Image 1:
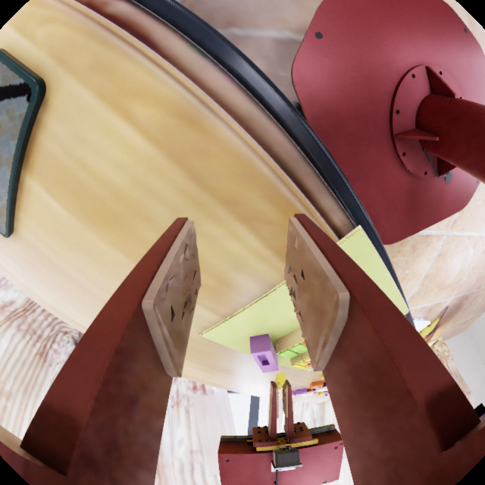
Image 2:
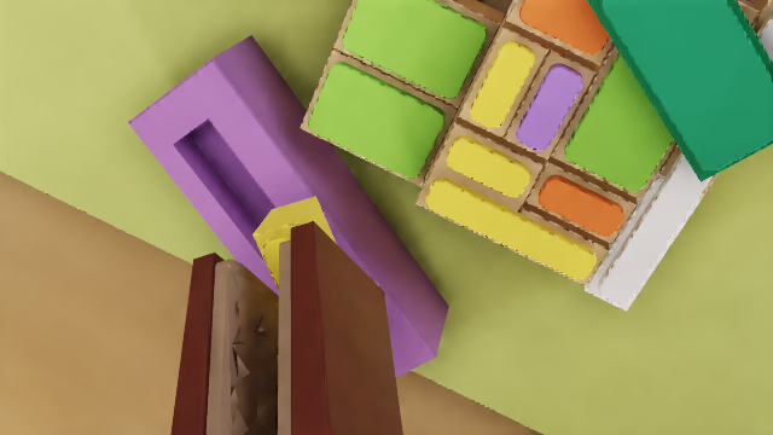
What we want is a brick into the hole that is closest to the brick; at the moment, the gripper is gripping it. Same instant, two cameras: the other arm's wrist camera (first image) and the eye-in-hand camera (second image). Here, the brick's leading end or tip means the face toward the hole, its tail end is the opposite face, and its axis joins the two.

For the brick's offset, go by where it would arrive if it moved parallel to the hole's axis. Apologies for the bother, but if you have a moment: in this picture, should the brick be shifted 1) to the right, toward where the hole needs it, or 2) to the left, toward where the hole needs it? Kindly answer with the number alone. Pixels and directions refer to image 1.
2
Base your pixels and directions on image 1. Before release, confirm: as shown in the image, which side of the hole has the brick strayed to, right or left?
Right
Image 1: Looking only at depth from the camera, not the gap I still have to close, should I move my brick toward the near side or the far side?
Toward the near side.
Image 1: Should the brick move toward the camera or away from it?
toward
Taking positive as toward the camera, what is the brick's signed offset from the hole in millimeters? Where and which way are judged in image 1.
-15.0 mm
